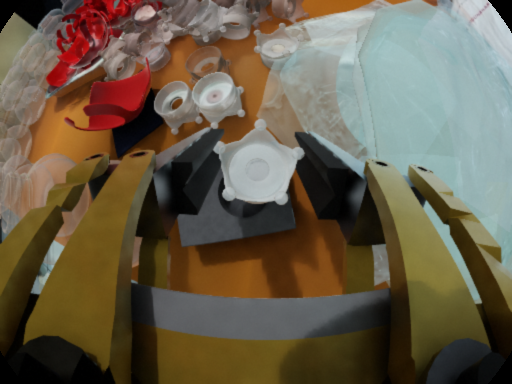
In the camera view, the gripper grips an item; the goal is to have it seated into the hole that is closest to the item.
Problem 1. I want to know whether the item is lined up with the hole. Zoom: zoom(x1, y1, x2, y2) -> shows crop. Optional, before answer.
zoom(190, 150, 350, 310)
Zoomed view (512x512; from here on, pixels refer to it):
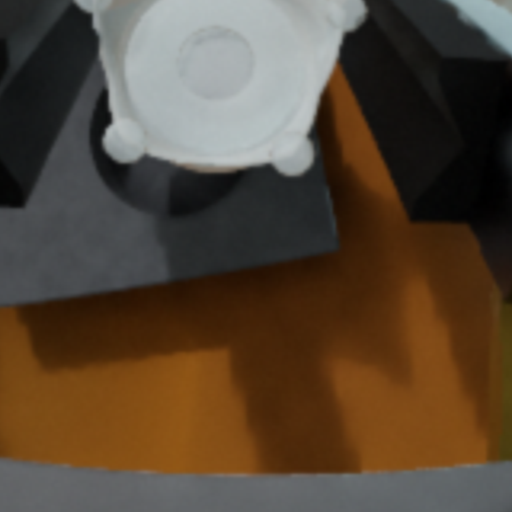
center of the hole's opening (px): (170, 131)
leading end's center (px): (215, 84)
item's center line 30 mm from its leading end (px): (217, 35)
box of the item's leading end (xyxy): [125, 1, 303, 172]
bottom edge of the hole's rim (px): (169, 217)
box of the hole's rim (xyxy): [89, 49, 254, 216]
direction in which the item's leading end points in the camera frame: [-0.01, 0.21, 0.98]
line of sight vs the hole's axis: 15 deg
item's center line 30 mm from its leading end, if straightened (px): (188, 47)
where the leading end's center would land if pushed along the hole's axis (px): (222, 93)
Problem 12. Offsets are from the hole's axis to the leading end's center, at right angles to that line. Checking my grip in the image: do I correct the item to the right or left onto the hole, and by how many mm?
Left, 12.2 mm
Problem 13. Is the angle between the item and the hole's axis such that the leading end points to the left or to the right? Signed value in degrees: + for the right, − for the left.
-10
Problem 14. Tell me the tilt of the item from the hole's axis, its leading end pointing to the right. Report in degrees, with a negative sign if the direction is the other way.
-10
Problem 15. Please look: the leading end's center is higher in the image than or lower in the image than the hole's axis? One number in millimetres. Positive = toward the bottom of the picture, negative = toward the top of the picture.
-8.5
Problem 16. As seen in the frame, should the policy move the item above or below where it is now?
Below
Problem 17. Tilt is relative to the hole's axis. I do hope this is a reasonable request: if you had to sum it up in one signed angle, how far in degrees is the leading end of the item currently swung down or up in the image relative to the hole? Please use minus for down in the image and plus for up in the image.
-4°
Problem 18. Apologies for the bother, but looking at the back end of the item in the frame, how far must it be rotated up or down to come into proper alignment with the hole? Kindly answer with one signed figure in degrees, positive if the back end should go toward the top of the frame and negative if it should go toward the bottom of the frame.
-4°
